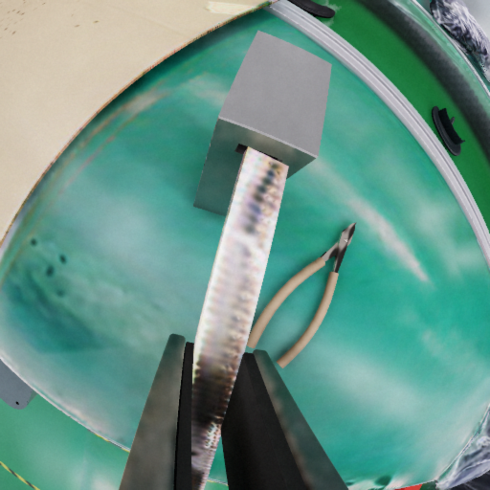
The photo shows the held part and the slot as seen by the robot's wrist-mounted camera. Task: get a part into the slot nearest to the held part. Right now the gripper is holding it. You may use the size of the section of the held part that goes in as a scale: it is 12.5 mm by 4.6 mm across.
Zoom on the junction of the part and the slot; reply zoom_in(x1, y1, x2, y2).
zoom_in(140, 90, 380, 330)
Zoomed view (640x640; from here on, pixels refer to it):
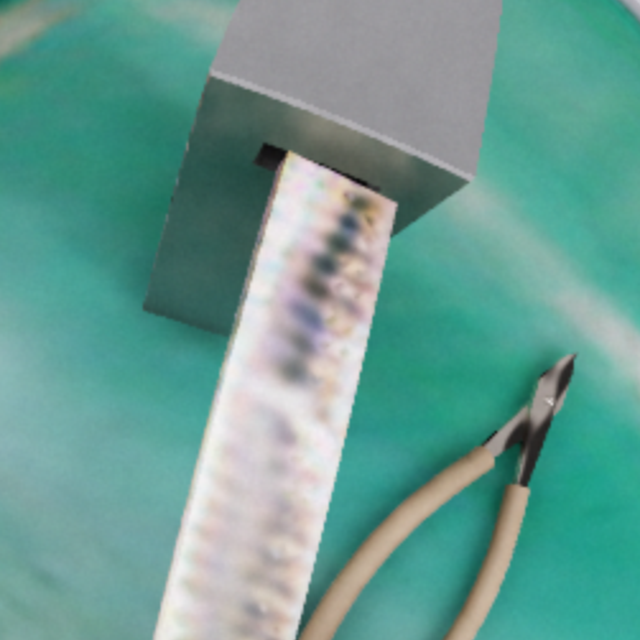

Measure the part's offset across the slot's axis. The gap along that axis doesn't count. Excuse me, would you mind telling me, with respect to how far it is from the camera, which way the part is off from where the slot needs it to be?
Too near the camera

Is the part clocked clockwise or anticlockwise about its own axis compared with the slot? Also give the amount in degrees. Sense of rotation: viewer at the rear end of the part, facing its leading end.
0.5° anticlockwise

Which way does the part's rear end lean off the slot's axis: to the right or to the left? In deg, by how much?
0.9° right

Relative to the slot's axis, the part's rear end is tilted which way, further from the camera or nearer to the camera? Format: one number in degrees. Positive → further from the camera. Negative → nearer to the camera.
4.5

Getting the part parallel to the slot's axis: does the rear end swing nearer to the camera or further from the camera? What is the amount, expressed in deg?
4.5° nearer

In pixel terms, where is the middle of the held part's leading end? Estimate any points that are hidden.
(338, 178)

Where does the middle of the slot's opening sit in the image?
(316, 175)

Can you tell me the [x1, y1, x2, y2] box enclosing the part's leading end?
[278, 151, 399, 201]

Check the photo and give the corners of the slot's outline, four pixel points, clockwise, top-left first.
(264, 142), (382, 188), (363, 205), (252, 163)

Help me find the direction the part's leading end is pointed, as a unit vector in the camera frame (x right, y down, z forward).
[0.25, -0.97, 0.05]

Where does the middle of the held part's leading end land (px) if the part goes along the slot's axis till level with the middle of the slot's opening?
(341, 166)

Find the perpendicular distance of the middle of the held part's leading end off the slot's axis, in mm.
4.0
